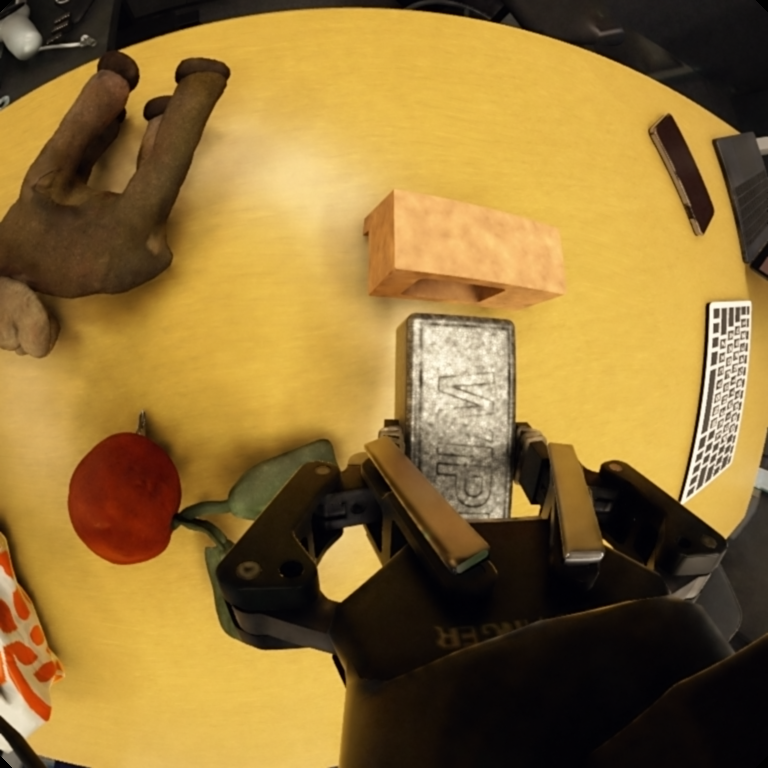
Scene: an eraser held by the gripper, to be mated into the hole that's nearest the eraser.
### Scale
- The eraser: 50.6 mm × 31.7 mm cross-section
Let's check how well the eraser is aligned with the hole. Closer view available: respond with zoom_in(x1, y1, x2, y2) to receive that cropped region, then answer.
zoom_in(210, 100, 670, 560)
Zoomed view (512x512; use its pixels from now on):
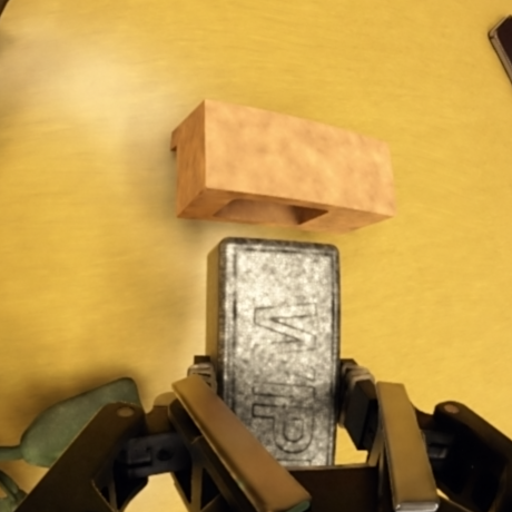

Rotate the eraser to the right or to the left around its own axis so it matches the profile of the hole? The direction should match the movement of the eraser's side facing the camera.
right

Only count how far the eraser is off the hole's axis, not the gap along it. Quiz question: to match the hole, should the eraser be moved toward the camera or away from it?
Away from it

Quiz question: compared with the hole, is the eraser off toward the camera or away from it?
Toward it

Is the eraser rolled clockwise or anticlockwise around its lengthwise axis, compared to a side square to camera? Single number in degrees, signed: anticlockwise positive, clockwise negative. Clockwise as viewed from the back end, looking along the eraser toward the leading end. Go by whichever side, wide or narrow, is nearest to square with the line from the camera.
-19.2
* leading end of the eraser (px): [271, 245]
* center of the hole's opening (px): [270, 213]
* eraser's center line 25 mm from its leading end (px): [271, 305]
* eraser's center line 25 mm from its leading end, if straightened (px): [272, 305]
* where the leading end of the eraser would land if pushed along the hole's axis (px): [269, 192]
